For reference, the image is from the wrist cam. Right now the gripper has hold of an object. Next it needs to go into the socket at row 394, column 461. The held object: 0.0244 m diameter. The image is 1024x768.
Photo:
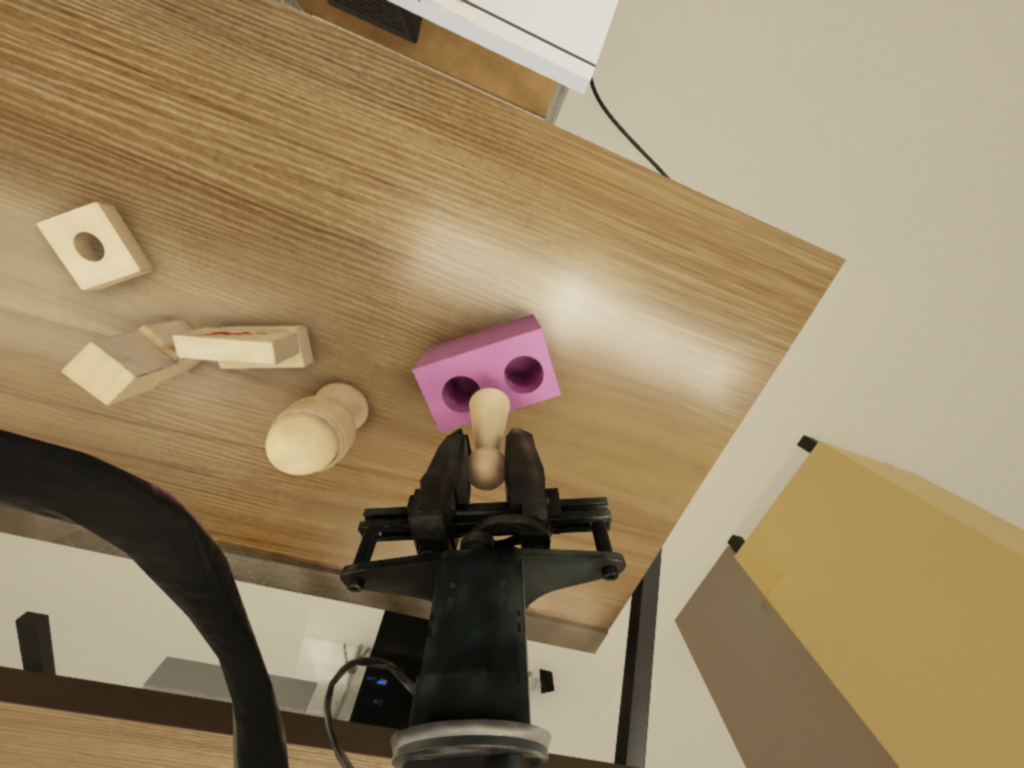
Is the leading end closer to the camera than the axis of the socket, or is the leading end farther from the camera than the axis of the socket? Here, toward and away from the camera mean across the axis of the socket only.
Closer

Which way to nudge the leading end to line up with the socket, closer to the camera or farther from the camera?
Farther

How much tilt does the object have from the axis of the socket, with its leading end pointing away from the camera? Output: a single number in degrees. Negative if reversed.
-14

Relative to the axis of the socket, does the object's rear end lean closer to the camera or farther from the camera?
Farther
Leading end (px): (489, 404)
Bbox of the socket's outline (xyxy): [442, 376, 481, 412]
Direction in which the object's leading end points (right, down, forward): [-0.03, -0.56, 0.83]
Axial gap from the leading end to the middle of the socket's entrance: 16.9 mm
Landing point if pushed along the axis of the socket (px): (490, 394)
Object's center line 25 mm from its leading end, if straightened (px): (488, 423)
